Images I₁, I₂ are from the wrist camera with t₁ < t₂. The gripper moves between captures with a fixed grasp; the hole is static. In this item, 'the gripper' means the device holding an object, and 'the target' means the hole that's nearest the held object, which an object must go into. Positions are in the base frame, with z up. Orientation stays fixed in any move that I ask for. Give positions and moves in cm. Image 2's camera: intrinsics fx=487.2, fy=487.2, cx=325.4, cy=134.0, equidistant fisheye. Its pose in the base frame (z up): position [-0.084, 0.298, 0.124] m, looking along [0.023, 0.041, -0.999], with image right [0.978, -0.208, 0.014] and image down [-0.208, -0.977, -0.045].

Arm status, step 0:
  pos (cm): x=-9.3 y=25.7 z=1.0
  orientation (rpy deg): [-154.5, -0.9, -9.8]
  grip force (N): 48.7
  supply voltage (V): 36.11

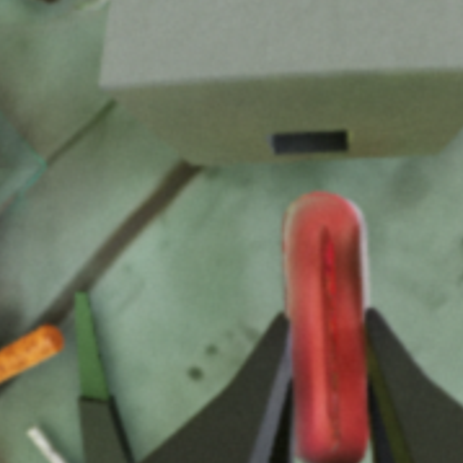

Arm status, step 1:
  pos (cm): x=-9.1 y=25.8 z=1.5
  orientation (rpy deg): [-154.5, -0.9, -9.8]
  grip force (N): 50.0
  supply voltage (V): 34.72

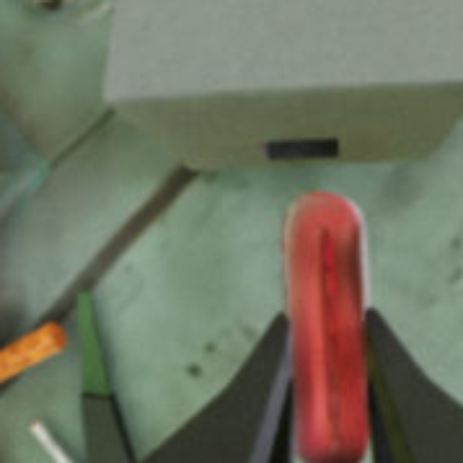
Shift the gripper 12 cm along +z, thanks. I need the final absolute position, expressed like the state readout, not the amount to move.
x=-9.1 y=25.8 z=13.5
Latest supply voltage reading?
34.72 V
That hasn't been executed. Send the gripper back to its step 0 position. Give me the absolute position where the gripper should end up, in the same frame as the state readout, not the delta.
x=-9.3 y=25.7 z=1.0
